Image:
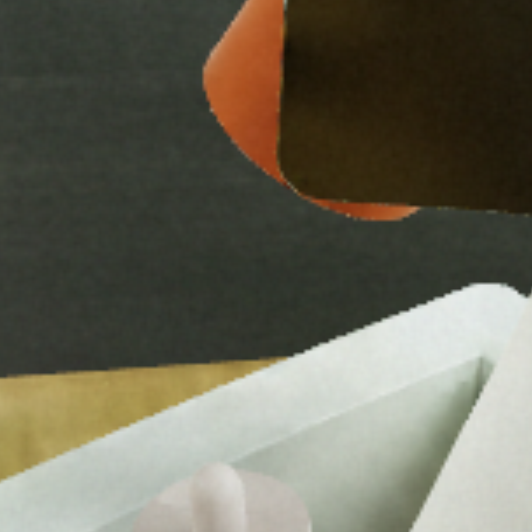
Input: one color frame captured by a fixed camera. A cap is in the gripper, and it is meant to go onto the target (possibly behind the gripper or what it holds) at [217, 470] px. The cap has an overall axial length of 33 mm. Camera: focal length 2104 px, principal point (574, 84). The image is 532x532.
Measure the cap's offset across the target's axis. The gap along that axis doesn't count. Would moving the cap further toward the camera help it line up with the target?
Yes
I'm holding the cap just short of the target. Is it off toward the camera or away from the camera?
It's off away from the camera.
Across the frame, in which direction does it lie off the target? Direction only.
right
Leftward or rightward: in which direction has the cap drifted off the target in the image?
Rightward
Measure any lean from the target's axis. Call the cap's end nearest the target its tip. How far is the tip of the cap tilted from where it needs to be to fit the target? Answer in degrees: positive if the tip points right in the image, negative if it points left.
-27°
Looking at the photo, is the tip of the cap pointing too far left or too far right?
It's pointing too far left.
